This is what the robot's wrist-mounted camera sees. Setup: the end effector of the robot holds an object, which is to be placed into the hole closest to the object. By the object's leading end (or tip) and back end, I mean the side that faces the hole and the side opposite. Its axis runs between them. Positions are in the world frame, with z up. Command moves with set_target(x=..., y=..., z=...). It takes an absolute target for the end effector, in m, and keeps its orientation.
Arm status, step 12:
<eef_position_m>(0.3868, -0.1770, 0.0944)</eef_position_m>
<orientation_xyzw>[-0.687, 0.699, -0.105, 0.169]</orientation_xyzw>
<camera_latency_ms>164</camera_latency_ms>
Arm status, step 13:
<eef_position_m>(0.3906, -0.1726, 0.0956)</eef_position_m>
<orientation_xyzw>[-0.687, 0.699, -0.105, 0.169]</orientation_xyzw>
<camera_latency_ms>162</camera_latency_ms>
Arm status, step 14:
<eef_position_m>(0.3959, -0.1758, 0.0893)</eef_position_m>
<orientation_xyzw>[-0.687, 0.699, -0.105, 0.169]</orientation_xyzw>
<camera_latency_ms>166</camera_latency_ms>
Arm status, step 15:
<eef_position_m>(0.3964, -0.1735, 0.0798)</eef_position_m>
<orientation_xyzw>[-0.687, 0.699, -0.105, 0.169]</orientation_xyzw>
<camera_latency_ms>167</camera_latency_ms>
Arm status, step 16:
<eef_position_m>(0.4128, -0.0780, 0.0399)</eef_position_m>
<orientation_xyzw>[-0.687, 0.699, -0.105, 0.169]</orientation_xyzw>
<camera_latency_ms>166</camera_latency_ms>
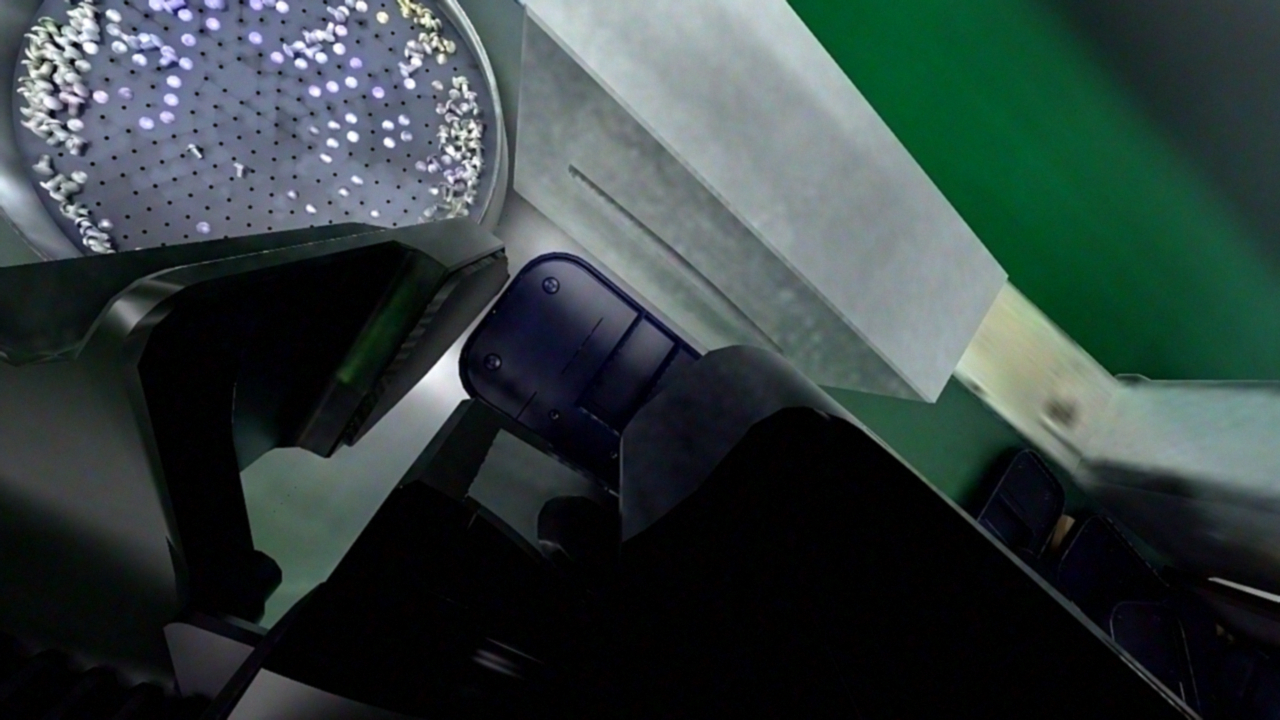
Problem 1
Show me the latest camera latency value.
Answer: 166 ms
